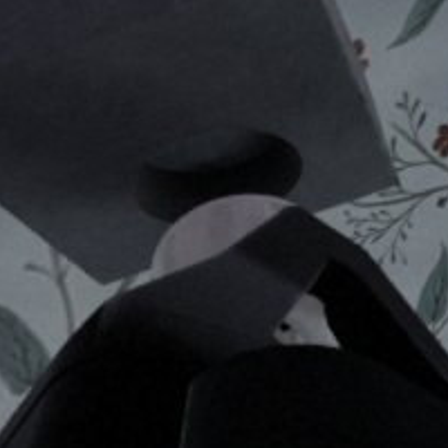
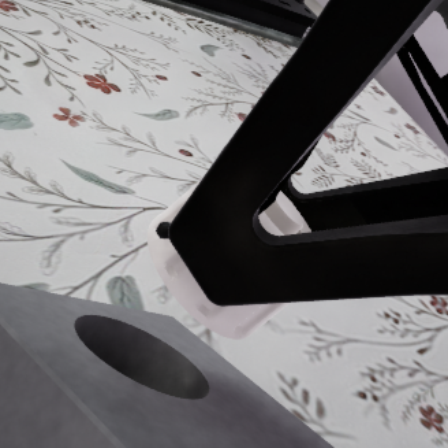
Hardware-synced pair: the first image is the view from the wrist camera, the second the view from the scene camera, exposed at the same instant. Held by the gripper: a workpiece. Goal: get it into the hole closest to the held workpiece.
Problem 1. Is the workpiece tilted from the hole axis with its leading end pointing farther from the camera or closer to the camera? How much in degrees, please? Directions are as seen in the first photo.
Farther, 25°

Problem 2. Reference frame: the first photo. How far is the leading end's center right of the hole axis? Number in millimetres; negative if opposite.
1.1

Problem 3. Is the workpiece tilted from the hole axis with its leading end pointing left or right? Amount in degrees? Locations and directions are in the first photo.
Right, 2°

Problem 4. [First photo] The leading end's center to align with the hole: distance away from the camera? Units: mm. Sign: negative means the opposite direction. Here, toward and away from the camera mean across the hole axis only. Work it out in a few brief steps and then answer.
The first photo: leading end at (244, 270), hole at (218, 180)
The second photo: leading end at (204, 275), hole at (144, 354)
Let g be the gap along the axis, d the offset away from the first photo's camera, and s the offset to the right in the first photo
s ≈ 1.1 mm
In the first photo it looks 14.2 mm out along the axis: 0.85 g + 0.53 d = 14.2
In the second photo it looks 1.9 mm across the axis (right is positive): -0.65 d - 0.76 s = 1.9
Solving: g = 19.3 mm, d = -4.2 mm
Answer: 4.2
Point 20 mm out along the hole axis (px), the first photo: (239, 287)
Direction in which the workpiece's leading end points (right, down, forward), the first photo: [-0.15, -0.52, 0.84]
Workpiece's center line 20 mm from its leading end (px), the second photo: (283, 210)
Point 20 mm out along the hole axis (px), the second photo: (198, 265)
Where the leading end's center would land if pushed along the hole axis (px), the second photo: (149, 365)
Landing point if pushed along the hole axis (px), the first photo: (222, 166)

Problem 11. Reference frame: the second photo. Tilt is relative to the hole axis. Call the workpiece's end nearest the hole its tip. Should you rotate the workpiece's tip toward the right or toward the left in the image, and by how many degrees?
Toward the right, 18°

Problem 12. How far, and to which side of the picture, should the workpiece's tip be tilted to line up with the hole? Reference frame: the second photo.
18° to the right
